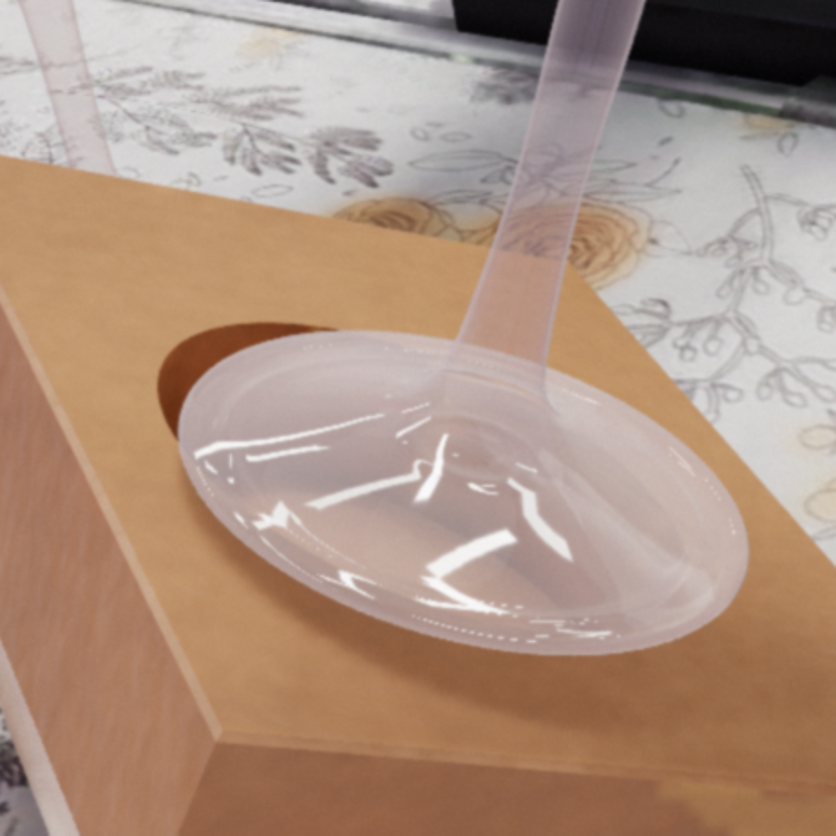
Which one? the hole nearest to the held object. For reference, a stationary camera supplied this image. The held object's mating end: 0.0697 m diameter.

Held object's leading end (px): [461, 488]
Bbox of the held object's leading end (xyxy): [177, 344, 742, 660]
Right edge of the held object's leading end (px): [743, 578]
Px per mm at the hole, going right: 7.8
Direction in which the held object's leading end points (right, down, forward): [-0.21, 0.86, 0.47]
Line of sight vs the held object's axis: 61 deg
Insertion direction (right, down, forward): [-0.33, 0.85, 0.41]
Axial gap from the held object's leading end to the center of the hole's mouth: 8.0 mm
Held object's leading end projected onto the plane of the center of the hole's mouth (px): [437, 543]
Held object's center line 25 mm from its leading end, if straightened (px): [540, 308]
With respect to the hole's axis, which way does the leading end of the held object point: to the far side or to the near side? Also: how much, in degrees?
5 deg to the far side
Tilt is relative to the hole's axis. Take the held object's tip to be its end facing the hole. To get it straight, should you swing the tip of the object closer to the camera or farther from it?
closer
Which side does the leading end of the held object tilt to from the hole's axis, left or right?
Right
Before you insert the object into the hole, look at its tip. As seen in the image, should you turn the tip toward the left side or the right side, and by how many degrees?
The left side, 7 degrees
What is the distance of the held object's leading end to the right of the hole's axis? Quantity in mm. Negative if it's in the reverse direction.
+5.2
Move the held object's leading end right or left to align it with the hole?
Left
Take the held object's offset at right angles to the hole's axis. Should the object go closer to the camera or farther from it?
Farther
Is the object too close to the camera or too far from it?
Too close
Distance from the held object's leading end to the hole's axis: 20.1 mm
